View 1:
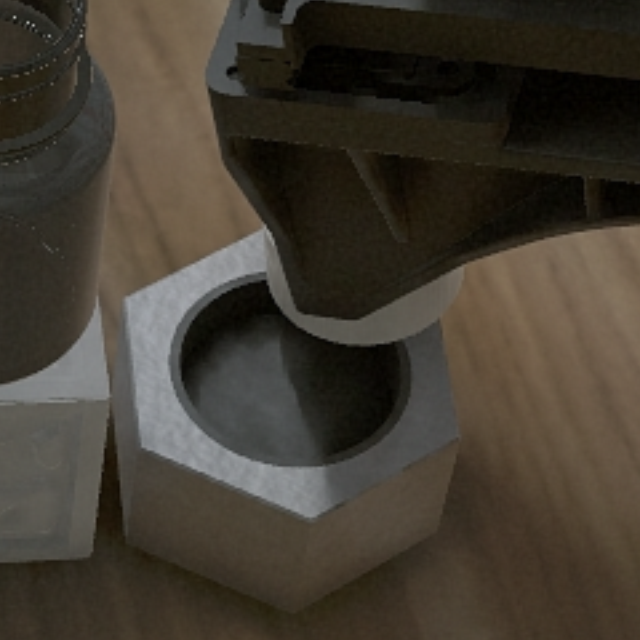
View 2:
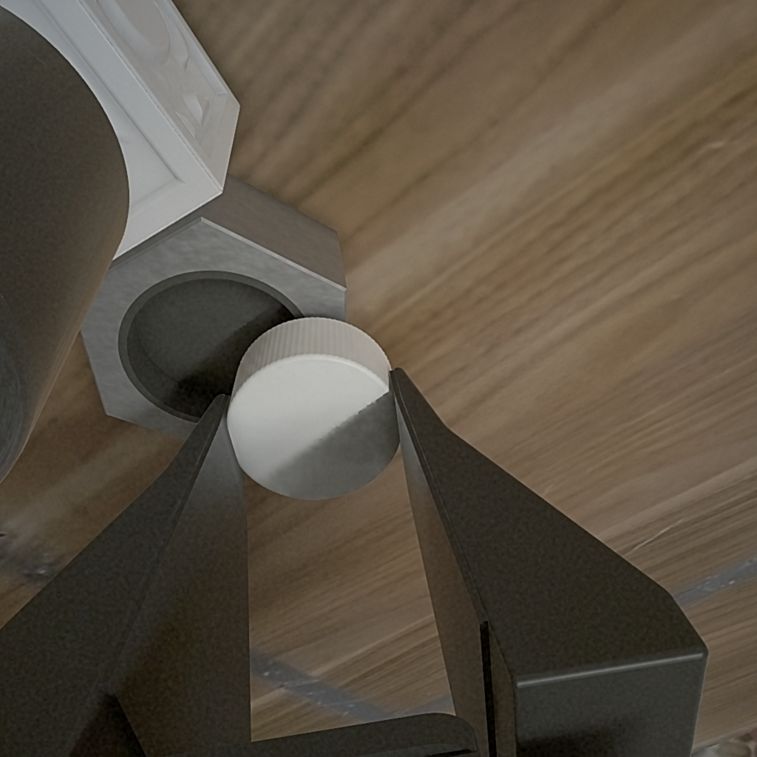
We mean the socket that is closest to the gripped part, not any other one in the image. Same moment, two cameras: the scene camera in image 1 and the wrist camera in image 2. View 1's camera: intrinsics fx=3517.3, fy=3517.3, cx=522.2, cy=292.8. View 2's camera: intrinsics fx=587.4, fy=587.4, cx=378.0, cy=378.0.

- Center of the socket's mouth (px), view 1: (290, 367)
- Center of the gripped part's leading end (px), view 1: (365, 267)
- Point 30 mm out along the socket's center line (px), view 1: (309, 269)
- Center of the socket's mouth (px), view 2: (220, 356)
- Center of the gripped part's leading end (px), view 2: (315, 389)
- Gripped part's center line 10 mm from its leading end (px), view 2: (315, 411)
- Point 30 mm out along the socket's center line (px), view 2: (208, 445)
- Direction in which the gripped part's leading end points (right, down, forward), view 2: [-0.08, -0.49, 0.87]
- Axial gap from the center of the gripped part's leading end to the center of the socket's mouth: 8 mm
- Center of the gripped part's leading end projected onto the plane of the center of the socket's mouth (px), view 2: (314, 368)
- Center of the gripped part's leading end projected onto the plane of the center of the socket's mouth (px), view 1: (360, 293)
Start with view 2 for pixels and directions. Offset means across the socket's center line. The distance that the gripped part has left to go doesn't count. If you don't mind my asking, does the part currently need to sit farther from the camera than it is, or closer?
closer
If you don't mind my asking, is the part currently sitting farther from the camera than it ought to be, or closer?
farther
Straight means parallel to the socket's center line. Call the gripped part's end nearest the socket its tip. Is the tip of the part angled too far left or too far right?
Too far right
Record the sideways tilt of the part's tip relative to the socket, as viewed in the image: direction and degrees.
Right, 3.6°
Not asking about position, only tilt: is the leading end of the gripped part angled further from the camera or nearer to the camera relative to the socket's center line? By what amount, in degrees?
8.7 deg further
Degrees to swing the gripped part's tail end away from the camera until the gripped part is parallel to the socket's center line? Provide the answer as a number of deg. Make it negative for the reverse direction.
8.7
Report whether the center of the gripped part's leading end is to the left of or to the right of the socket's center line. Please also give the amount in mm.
23 mm right
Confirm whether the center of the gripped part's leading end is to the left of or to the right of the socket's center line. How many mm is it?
23 mm right
